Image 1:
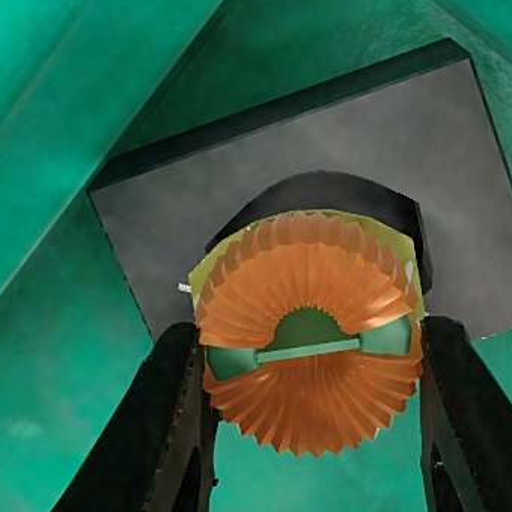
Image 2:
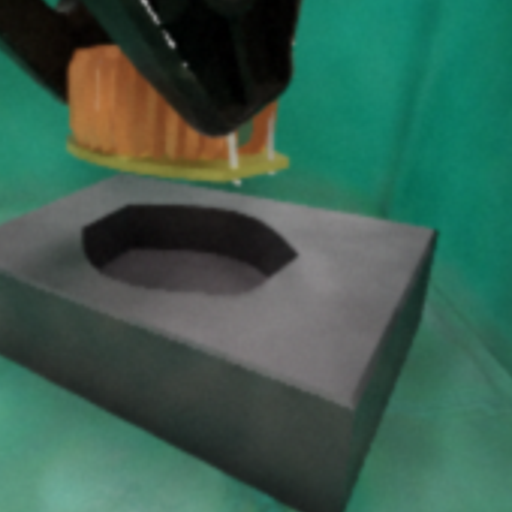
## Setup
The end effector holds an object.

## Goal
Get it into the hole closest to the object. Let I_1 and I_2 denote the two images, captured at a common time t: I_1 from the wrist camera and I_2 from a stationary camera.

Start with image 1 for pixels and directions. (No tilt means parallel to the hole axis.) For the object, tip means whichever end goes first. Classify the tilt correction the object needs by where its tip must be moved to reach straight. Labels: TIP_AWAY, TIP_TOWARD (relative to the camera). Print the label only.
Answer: TIP_TOWARD
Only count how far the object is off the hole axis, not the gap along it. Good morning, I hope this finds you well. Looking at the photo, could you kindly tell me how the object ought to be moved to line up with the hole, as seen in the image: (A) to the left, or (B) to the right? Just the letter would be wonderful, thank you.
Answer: B
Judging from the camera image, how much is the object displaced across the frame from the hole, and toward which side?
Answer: 3 mm toward the left
